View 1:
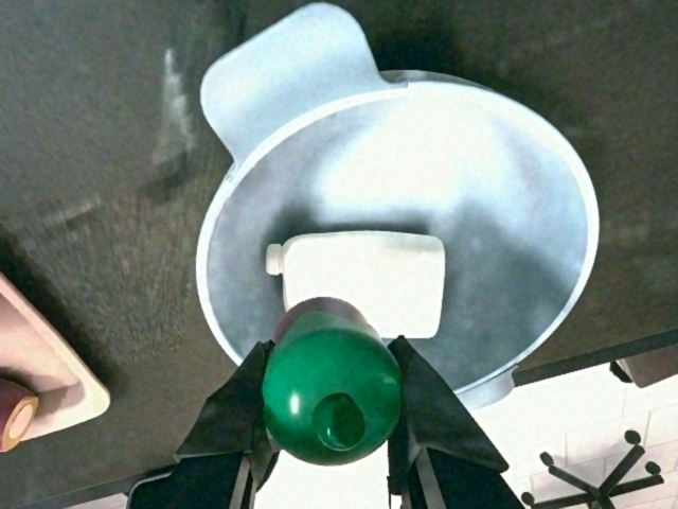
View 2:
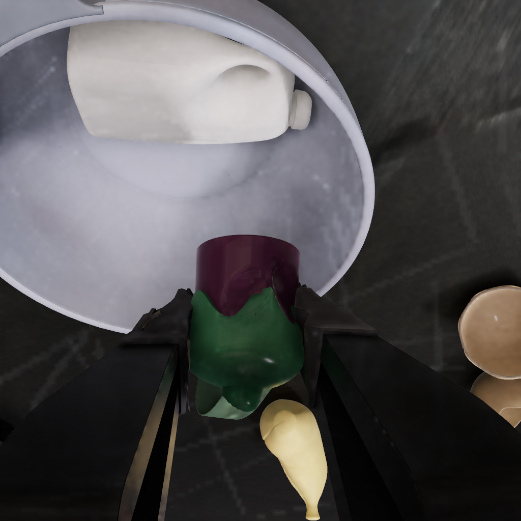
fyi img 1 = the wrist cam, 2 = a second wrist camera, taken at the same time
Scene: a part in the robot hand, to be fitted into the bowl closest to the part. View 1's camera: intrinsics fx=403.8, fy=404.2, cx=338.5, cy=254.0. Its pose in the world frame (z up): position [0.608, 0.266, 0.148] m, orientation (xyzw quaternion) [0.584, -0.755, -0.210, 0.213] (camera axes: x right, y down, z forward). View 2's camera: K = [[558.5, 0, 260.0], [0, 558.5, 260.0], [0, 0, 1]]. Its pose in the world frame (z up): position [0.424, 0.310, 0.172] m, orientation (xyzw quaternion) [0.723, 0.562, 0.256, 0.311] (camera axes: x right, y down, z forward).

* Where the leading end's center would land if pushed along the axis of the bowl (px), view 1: (320, 302)
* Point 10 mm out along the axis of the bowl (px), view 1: (407, 312)
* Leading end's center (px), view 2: (248, 251)
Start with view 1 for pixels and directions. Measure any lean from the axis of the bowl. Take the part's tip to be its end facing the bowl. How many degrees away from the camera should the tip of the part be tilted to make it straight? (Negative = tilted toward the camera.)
-23°
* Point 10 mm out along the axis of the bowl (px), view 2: (158, 243)
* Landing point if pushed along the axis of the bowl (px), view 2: (247, 208)
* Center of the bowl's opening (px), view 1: (400, 290)
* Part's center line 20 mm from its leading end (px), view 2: (245, 326)
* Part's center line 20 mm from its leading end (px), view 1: (329, 379)
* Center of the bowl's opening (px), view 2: (162, 218)
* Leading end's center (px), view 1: (322, 343)
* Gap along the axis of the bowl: 16.8 mm
